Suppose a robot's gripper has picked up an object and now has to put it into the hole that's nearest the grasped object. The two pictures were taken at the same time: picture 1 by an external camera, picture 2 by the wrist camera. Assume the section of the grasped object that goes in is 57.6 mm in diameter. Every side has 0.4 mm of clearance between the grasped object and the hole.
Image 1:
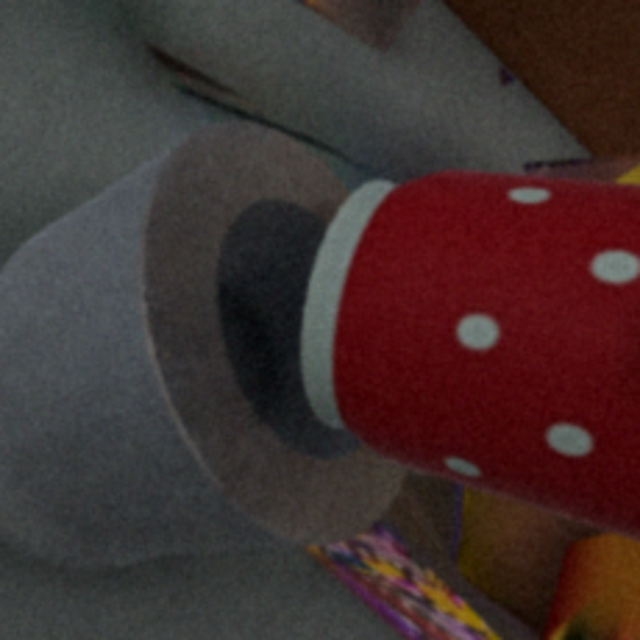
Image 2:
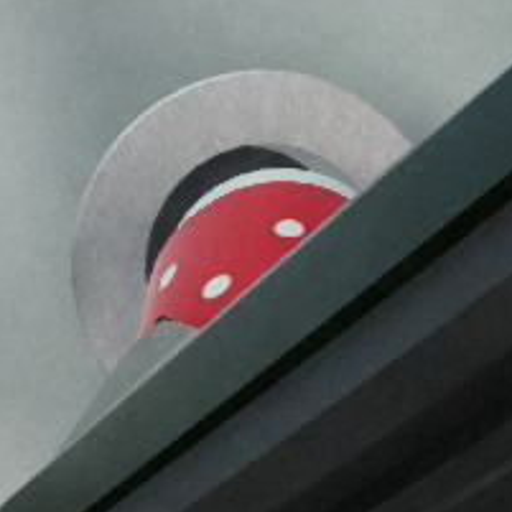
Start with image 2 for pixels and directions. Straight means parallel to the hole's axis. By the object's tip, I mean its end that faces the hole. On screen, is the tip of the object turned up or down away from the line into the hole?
up
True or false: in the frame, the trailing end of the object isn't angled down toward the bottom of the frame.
False
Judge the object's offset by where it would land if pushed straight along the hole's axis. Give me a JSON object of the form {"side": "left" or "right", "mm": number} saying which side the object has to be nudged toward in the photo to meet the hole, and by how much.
{"side": "left", "mm": 1.0}
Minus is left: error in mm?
1.0 mm
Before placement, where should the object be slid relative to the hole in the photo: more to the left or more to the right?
It should be slid more to the left.
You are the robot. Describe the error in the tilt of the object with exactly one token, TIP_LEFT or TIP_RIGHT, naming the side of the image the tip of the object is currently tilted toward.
TIP_RIGHT
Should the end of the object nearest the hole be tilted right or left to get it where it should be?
left
